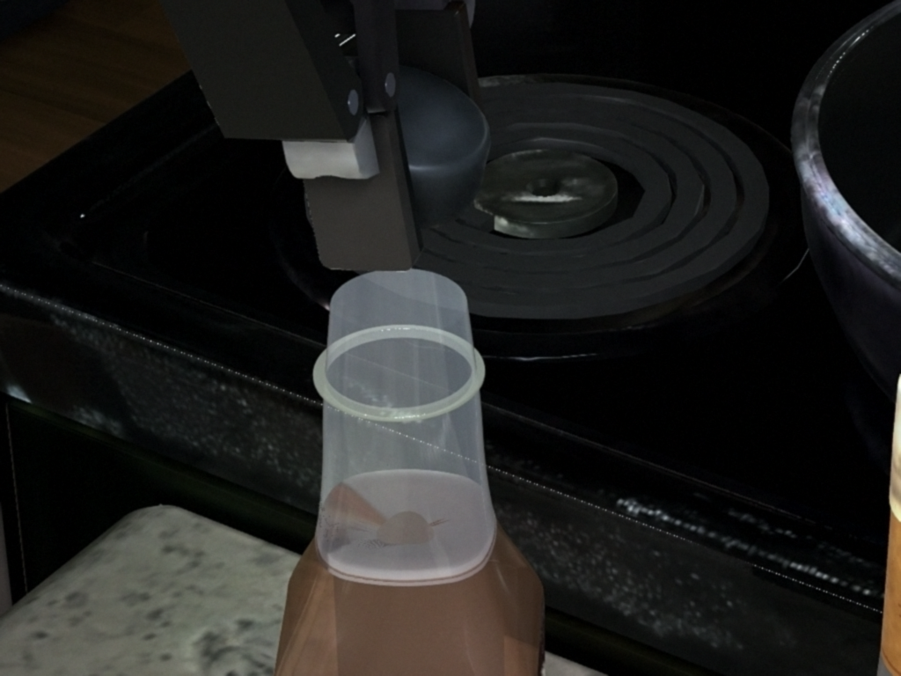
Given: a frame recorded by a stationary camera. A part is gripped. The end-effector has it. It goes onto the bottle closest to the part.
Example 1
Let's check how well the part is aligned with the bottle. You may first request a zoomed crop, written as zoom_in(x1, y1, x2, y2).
zoom_in(250, 60, 590, 400)
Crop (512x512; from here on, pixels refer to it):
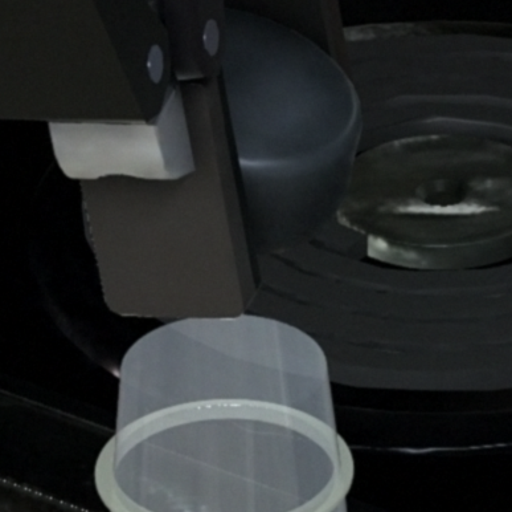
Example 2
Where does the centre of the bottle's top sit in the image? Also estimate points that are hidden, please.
(223, 364)
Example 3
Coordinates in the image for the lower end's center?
(208, 169)
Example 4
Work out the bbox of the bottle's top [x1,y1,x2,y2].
[120, 310, 327, 421]
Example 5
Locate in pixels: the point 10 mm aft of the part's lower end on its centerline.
(224, 114)
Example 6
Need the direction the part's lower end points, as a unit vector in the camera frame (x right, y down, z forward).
[-0.25, 0.74, 0.62]
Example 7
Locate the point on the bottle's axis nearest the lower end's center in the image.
(216, 159)
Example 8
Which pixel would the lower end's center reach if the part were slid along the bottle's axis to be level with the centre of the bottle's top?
(215, 374)
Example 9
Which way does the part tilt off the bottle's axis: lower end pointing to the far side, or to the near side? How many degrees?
8 deg to the far side
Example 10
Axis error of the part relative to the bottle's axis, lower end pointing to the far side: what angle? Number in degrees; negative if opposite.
8
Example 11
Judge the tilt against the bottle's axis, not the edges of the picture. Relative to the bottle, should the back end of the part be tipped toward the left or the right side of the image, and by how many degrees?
Toward the left side, 16 degrees
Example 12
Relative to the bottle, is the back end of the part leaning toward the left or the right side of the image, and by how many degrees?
Toward the right side, 16 degrees
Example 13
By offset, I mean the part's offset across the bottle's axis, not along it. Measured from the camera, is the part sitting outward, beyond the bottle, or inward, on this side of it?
Inward
